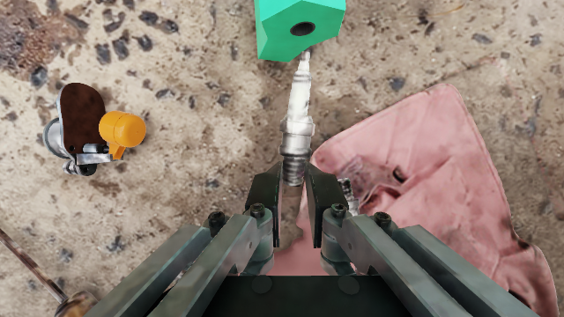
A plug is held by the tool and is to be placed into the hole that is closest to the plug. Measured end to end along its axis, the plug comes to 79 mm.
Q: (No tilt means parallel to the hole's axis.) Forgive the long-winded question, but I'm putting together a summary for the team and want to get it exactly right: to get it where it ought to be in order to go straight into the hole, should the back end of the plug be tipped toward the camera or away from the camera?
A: Toward
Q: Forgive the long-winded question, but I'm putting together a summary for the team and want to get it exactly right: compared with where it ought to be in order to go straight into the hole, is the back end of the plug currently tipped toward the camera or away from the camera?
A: Away
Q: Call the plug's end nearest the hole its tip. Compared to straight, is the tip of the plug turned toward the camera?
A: Yes
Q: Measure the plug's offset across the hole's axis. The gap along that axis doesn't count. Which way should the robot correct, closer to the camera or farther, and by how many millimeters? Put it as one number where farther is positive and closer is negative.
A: +9 mm
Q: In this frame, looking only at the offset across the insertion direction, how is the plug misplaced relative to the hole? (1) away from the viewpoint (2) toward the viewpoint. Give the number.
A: 2
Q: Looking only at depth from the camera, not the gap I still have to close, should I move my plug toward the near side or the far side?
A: Toward the far side.
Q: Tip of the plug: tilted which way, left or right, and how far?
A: 11° to the right
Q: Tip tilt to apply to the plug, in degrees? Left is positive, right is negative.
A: +11°
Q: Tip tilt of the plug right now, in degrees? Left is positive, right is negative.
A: -11°
